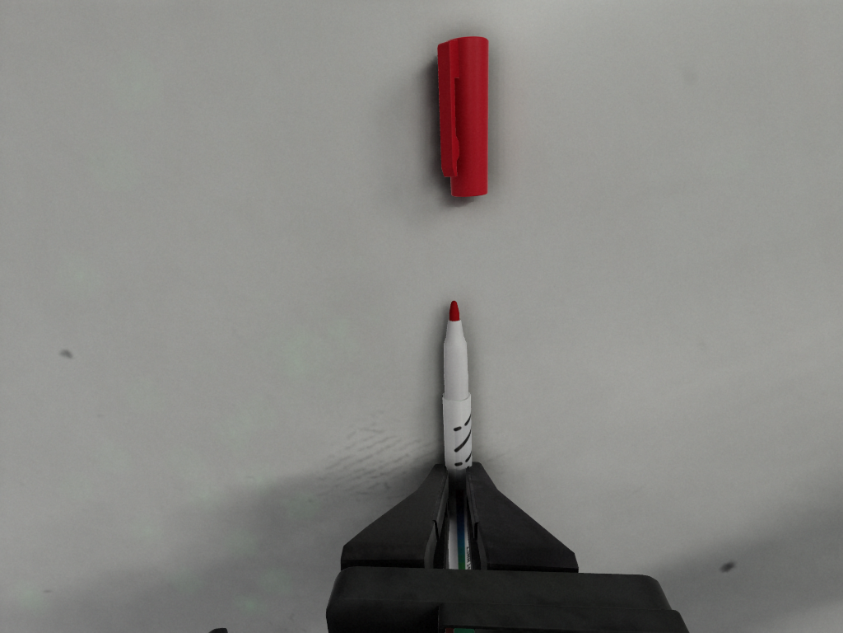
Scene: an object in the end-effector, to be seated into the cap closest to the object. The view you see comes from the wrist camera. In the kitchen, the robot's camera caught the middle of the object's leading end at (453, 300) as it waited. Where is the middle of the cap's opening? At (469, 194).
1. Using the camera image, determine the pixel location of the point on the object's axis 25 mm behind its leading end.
(455, 369)
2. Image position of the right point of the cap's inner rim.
(485, 193)
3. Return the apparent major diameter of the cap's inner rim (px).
31
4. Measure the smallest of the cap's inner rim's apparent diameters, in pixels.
3
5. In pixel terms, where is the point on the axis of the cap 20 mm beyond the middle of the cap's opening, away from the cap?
(471, 259)
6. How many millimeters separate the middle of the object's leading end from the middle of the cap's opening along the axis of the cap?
34.2 mm
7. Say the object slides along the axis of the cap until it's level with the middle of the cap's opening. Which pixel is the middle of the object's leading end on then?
(449, 194)
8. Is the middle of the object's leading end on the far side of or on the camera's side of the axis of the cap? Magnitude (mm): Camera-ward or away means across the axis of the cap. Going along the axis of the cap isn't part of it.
Can't tell exactly from this view: somewhere between 1.0 mm to the camera's side and 11.0 mm to the far side. I'd look again from closer, or from another side.
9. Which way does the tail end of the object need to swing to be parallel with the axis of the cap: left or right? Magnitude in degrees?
1 degree right
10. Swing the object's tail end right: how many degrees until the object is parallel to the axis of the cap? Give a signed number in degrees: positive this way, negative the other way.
+1
